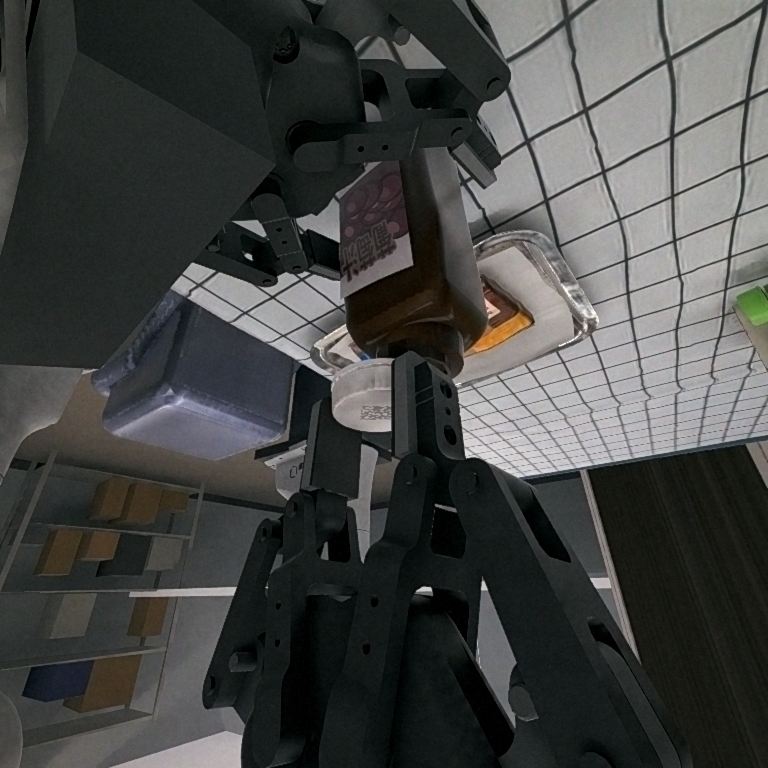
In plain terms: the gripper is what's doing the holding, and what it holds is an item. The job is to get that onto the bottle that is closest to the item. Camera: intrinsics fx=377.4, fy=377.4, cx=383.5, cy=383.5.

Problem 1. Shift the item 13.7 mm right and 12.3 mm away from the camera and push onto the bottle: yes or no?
Yes. It's already straight, so go ahead.
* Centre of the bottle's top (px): (412, 376)
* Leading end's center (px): (380, 384)
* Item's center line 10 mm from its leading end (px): (381, 407)
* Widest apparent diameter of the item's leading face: 97 px
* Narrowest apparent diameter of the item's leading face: 48 px
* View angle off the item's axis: 61°
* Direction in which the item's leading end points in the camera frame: [-0.05, -0.87, 0.49]
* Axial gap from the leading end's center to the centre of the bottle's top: 10.1 mm
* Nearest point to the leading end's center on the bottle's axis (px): (414, 397)
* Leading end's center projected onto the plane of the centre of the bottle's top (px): (380, 363)
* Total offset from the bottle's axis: 18.4 mm
